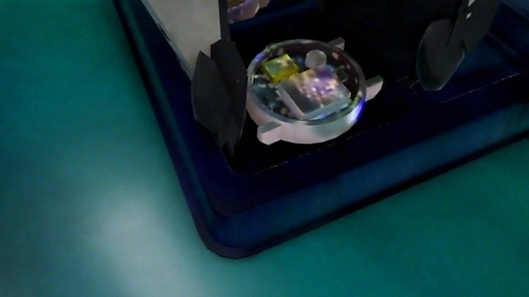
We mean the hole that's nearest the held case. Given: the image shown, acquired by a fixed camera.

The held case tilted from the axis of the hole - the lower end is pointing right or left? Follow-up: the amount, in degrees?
left, 1°

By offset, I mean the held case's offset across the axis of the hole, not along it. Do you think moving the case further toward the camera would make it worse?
Yes

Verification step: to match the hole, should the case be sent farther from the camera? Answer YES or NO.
YES

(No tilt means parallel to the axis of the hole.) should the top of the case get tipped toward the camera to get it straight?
no

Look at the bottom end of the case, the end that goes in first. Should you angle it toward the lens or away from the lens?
toward

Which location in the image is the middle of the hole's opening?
(285, 77)

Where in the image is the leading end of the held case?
(302, 100)

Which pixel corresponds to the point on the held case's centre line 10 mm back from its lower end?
(305, 77)

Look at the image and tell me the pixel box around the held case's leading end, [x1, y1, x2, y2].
[246, 60, 359, 146]

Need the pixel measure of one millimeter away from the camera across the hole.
2.0

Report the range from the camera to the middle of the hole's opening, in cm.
13.8 cm

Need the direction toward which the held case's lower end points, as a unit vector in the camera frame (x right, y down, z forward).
[0.01, 0.57, 0.82]

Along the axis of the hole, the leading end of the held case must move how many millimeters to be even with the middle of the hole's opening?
2 mm

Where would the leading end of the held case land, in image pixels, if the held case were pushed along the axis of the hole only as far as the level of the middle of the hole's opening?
(302, 105)
